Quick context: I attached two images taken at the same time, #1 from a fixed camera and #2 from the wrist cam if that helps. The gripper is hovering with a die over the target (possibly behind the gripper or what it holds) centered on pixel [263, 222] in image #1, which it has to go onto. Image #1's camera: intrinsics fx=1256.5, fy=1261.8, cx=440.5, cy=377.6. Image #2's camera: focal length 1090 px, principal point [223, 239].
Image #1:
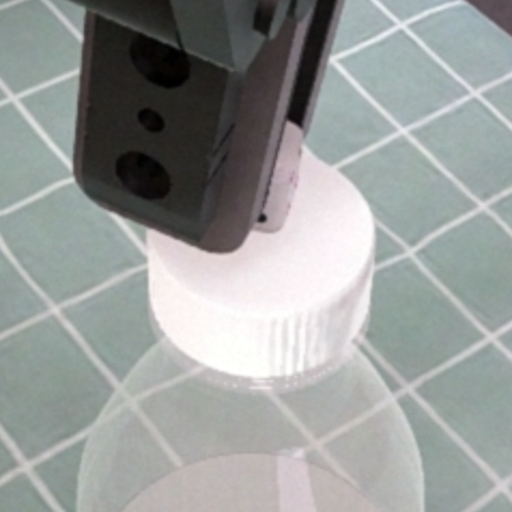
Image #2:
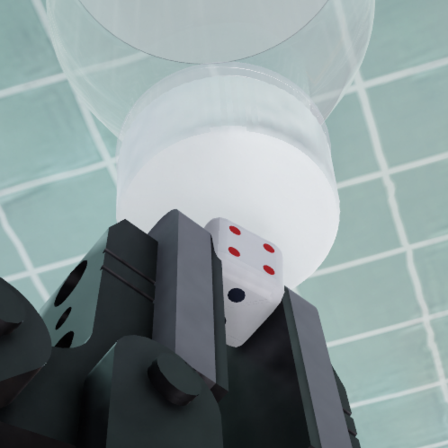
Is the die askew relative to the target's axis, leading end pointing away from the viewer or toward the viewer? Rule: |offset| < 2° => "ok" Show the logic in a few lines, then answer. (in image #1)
If it were straight, the die would be seen about 43° from end-on
It's seen about 48° from end-on
Its back end leans 48 - 43 = 5° away from the viewer, so its leading end points toward the viewer
Answer: Toward
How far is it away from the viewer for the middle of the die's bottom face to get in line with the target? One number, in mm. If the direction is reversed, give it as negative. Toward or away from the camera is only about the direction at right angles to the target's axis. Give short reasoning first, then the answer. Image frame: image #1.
Image #1: leading end at [246, 204], target at [263, 222]
Image #2: leading end at [229, 257], target at [229, 226]
Let g be the gap along the axis, d the offset away from image #1's camera, and s the offset to the right in image #1
s ≈ -2.2 mm
In image #1 it looks 2.2 mm out along the axis: 0.67 g + 0.74 d + 0.01 s = 2.2
In image #2 it looks 4.1 mm out along the axis: 0.58 g - 0.32 d - 0.75 s = 4.1
Solving: g = 3.9 mm, d = -0.5 mm
Answer: 0.5
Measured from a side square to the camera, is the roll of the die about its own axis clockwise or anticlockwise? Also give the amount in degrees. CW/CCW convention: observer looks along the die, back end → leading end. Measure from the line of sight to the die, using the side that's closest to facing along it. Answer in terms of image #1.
10° clockwise
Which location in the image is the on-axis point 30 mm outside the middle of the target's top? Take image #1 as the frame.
[269, 41]
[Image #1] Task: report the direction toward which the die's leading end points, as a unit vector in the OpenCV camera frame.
[-0.18, 0.65, 0.74]
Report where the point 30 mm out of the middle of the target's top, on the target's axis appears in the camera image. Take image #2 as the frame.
[241, 383]
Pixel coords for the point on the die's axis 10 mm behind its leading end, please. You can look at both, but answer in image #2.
[227, 301]
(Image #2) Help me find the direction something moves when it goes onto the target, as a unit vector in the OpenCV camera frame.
[-0.04, -0.59, 0.81]
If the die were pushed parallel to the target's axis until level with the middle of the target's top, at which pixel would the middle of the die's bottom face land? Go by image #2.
[228, 239]
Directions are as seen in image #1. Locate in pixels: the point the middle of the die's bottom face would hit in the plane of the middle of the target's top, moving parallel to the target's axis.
[246, 225]
